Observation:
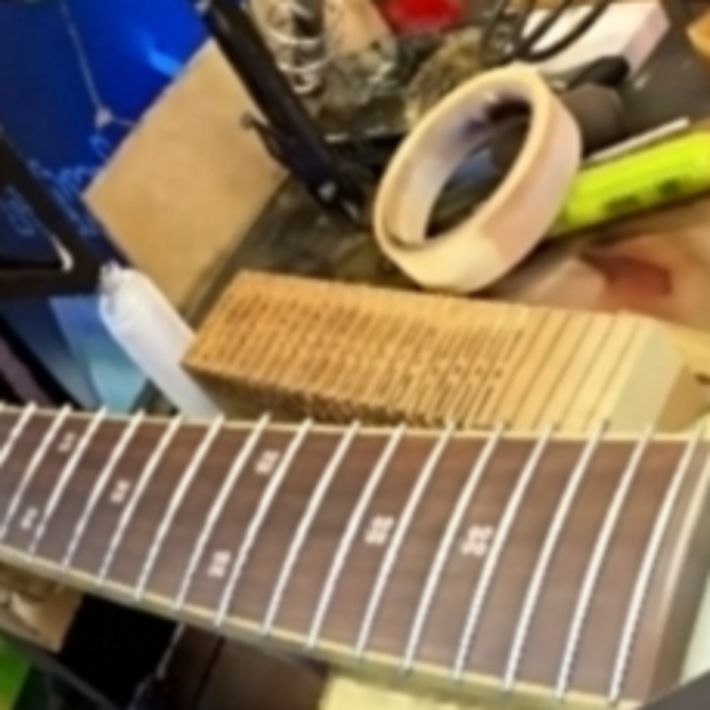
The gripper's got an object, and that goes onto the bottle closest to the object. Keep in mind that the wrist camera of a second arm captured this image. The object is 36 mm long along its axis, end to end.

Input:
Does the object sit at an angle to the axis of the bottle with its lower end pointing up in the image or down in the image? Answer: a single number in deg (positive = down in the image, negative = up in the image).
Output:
3.0
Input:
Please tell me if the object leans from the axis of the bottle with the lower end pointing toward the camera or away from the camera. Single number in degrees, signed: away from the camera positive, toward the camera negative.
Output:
-2.0
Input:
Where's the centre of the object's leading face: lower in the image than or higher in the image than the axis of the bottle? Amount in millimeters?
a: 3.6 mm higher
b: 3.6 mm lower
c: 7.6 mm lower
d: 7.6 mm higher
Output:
c
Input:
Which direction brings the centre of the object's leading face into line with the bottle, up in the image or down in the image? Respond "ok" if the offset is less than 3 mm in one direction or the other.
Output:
Up
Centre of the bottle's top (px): [104, 272]
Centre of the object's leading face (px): [90, 282]
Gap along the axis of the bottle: 2.1 mm
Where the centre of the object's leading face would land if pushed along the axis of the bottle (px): [93, 286]
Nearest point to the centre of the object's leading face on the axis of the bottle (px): [101, 269]
